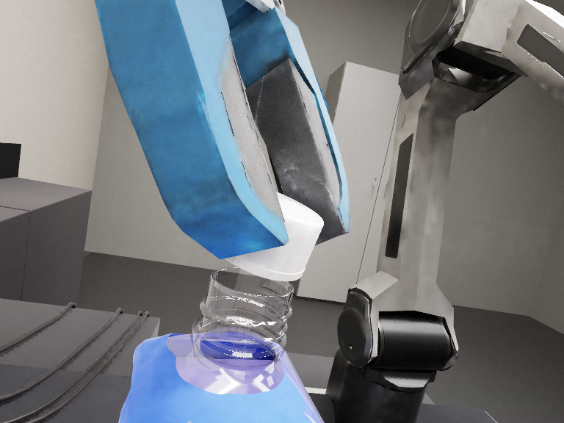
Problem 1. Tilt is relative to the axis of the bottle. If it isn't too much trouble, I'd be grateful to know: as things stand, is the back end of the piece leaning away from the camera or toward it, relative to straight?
Toward
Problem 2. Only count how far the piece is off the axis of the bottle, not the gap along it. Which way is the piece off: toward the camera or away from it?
Away from the camera, 2.7 mm.
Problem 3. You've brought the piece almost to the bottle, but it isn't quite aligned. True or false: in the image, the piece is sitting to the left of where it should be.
True
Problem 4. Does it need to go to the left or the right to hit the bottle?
right
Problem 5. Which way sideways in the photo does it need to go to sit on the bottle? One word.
right
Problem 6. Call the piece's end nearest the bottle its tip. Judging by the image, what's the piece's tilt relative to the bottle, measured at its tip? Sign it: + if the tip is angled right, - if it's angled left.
-12°
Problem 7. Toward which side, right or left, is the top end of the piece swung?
right
